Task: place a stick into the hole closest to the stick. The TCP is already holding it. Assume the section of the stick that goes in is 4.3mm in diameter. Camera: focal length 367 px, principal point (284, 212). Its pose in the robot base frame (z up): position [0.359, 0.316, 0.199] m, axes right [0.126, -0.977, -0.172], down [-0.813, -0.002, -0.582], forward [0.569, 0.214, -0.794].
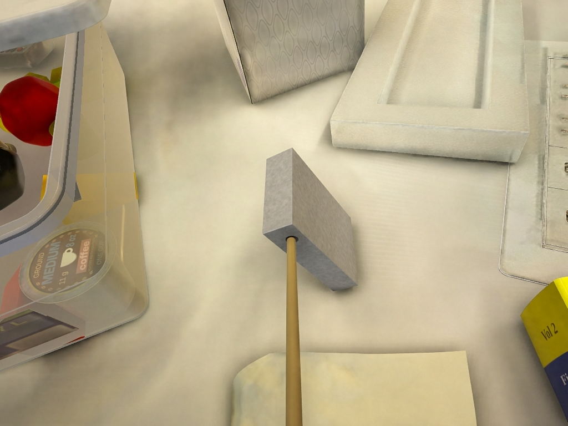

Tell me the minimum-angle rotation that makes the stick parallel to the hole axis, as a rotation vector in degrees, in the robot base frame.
[1, -11, -2]
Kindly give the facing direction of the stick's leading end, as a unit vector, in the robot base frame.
[0.97, 0.16, -0.19]
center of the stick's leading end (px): (291, 239)
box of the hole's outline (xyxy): [285, 235, 298, 242]
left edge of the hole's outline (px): (285, 239)
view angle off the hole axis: 58 degrees
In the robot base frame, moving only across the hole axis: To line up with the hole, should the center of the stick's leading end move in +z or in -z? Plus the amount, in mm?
-z, 4.4 mm
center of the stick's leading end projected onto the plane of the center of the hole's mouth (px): (291, 234)
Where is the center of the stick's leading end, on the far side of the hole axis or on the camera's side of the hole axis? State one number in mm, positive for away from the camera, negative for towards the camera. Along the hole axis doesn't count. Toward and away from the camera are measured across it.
-4.4
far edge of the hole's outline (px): (291, 242)
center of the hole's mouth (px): (291, 239)
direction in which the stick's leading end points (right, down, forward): [0.00, -0.68, 0.73]
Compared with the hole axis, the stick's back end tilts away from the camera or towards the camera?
towards
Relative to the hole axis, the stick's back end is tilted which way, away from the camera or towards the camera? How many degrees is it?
towards, 11 degrees
